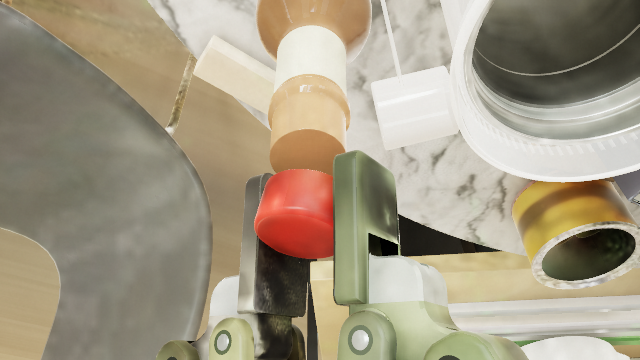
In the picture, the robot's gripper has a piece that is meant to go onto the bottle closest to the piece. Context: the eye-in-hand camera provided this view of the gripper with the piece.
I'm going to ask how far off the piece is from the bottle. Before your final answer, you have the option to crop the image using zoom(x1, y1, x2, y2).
zoom(230, 110, 390, 270)
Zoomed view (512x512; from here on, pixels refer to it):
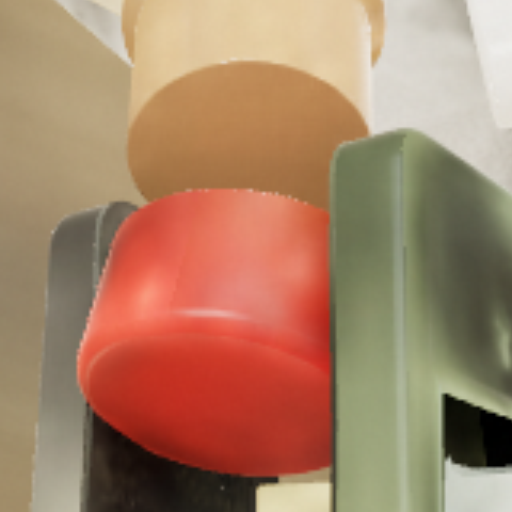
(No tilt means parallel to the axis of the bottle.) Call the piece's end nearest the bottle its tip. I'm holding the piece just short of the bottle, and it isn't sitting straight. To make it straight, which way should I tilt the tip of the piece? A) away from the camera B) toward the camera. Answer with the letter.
A
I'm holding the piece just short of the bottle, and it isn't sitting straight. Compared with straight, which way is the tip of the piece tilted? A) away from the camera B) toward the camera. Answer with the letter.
B
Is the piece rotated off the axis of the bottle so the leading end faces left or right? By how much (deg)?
right, 8°
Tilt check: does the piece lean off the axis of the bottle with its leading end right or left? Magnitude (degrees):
right, 8°
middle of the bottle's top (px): (250, 158)
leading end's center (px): (255, 279)
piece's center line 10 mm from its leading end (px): (237, 383)
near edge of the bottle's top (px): (251, 59)
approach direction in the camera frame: [-0.01, -0.70, 0.71]
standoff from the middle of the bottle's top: 15 mm
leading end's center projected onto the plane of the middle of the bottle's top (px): (256, 158)
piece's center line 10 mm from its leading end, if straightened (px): (254, 372)
